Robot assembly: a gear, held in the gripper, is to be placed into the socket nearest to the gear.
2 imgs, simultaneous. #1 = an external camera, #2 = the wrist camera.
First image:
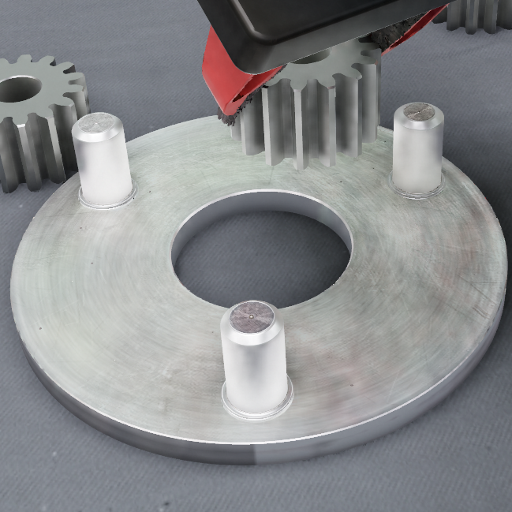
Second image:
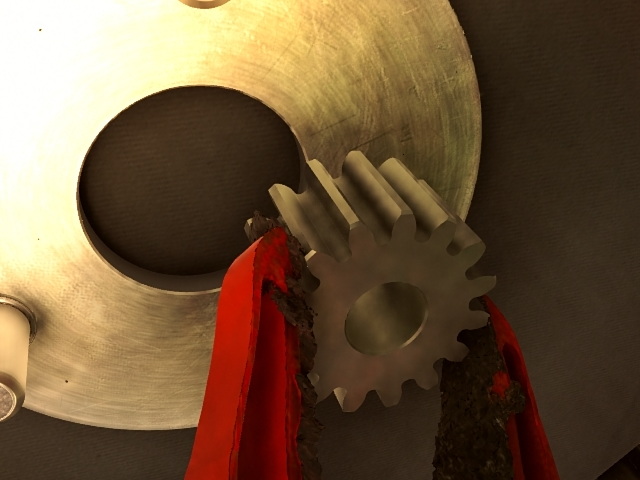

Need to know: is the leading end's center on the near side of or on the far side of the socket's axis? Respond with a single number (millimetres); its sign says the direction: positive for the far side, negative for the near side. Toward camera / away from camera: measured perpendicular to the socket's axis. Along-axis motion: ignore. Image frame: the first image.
20.5
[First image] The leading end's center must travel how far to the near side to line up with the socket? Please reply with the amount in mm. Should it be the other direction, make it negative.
20.5
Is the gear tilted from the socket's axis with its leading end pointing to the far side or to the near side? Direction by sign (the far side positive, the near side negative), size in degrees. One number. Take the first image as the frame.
-1
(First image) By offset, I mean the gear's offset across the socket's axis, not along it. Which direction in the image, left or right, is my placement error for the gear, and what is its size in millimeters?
Right, 13.9 mm
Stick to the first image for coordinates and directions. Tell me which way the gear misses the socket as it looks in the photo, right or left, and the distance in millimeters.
Right, 13.9 millimeters
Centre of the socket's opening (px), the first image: x=261, y=245
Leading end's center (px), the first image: x=305, y=126
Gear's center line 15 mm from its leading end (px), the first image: x=304, y=81
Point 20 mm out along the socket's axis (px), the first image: x=258, y=189
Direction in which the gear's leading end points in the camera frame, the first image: [0.00, 0.83, 0.56]
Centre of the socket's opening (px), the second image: x=199, y=197
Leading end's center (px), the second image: x=341, y=247
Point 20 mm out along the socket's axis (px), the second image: x=214, y=242
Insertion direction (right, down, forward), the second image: [-0.28, -0.50, 0.82]
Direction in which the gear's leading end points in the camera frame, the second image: [-0.29, -0.49, 0.82]
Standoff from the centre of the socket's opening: 25.8 mm
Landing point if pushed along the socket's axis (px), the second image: x=306, y=191
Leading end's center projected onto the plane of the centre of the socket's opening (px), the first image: x=307, y=197
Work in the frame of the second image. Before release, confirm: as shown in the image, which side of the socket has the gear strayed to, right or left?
Right
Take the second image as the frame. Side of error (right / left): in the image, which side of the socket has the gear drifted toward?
Right
